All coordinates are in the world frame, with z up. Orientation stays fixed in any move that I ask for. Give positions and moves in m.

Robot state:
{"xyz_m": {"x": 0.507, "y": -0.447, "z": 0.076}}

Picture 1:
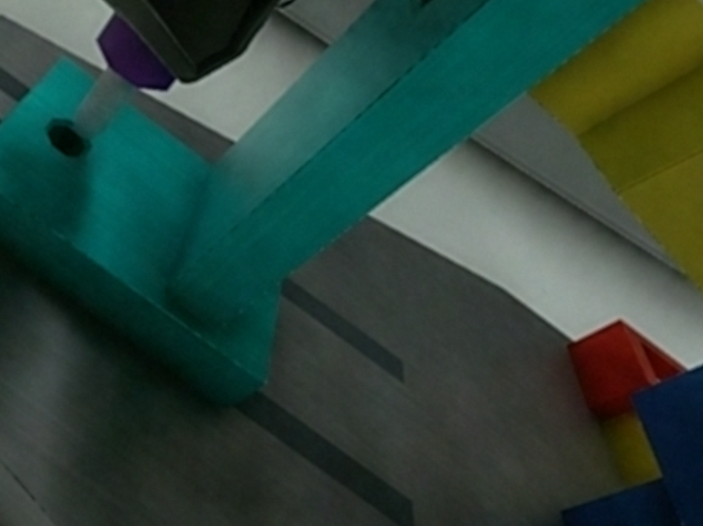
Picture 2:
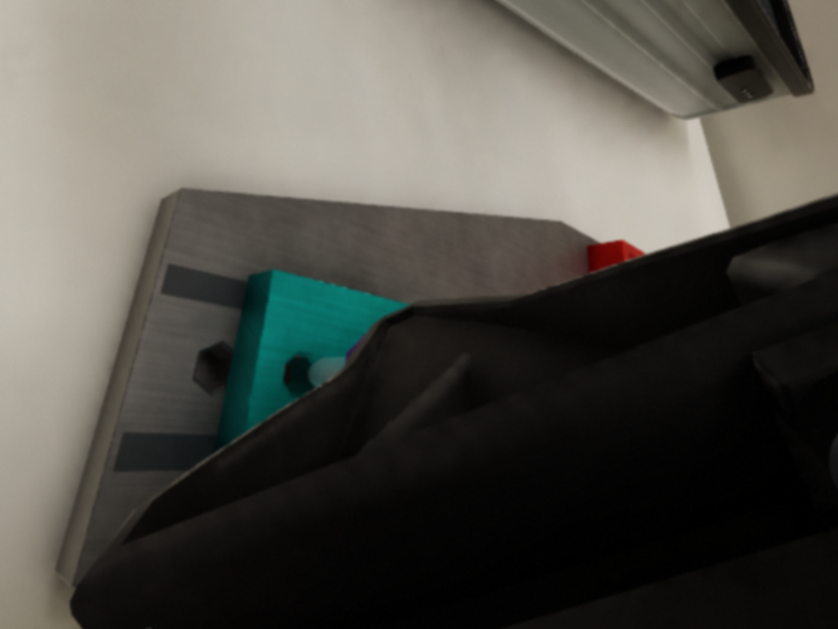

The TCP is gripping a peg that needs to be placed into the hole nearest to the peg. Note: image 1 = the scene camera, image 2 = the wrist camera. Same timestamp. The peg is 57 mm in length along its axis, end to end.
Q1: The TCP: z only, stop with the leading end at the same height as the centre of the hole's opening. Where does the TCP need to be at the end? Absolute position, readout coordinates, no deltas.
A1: {"x": 0.507, "y": -0.447, "z": 0.072}
